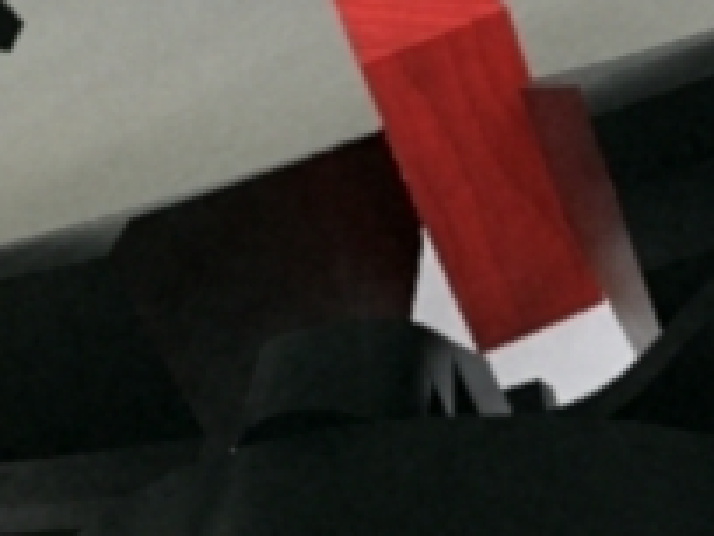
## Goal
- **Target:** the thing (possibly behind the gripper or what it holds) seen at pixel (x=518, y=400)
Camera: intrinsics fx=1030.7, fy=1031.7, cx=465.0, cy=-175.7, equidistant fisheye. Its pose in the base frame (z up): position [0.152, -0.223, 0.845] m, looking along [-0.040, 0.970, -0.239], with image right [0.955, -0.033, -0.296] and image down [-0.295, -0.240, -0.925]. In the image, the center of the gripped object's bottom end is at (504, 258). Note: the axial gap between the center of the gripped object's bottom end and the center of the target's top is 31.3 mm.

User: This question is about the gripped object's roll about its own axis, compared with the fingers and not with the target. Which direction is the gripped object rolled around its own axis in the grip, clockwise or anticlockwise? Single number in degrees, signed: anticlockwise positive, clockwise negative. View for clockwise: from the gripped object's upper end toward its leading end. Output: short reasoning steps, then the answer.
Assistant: Across its leading end, its midline runs from (446, 282) to (560, 234)
Square in the fingers, that would run from (445, 274) to (563, 241)
So it's rolled about 12° anticlockwise
Answer: 12

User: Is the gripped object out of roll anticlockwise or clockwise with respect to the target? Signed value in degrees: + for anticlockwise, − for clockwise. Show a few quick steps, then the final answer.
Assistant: Across its leading end, its midline runs from (446, 282) to (560, 234)
Matched to the target, that would run from (445, 274) to (563, 242)
So it's rolled about 13° anticlockwise
Answer: 13

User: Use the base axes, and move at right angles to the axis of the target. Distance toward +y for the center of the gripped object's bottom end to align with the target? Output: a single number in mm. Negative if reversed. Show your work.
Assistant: Move to the right ≈ -6.4 mm, along [0.98, 0.18, 0.00]
Move further from the camera ≈ 0.7 mm, along [-0.18, 0.98, 0.00]
y: -6.4 × 0.18 + 0.7 × 0.98 = -0.5 mm
Answer: -0.5

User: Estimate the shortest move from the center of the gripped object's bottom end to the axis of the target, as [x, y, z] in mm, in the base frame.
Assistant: [-6.5, -0.5, 0.0]

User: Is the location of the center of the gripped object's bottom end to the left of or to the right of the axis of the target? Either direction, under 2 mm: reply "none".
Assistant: right

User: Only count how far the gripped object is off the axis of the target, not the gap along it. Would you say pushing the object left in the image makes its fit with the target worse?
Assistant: No

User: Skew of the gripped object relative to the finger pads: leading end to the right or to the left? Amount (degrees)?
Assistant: left, 1°

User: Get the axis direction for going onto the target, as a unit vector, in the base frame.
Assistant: [0.00, 0.00, -1.00]

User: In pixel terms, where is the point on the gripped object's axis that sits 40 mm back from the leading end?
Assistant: (420, 37)

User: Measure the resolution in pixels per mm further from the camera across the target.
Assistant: 4.0

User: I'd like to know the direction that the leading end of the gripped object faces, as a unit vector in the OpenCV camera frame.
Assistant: [0.30, 0.93, 0.21]

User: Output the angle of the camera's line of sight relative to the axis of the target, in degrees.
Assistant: 45°

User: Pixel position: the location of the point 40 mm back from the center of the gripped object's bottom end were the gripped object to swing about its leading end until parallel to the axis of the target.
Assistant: (422, 40)

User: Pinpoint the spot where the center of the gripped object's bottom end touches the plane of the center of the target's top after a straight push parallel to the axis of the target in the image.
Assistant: (555, 389)
